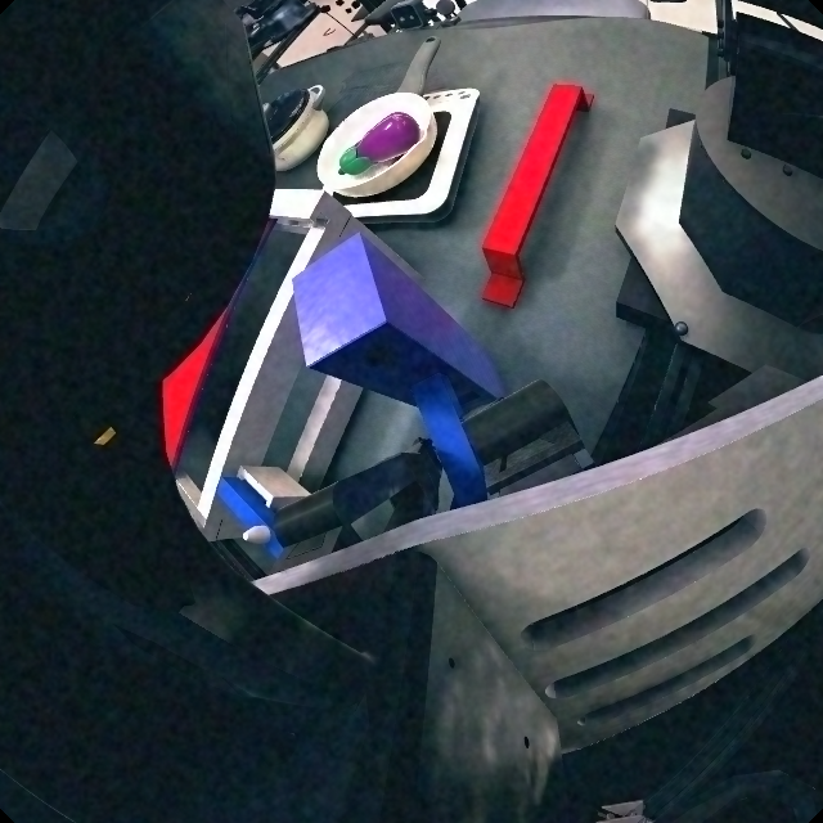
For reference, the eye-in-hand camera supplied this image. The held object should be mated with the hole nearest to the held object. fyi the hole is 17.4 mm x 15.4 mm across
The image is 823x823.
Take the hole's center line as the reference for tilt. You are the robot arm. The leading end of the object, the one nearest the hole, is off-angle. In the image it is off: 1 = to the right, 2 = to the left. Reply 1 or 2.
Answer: 2

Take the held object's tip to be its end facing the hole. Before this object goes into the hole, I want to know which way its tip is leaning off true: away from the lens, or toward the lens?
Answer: Toward the lens

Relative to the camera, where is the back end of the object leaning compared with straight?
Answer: Away from the camera

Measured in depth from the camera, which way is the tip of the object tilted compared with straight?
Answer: Toward the camera

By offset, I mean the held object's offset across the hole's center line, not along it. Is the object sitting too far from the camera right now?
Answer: No

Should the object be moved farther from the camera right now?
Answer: Yes

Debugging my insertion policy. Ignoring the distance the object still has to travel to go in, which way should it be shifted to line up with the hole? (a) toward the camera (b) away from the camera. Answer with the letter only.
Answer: b
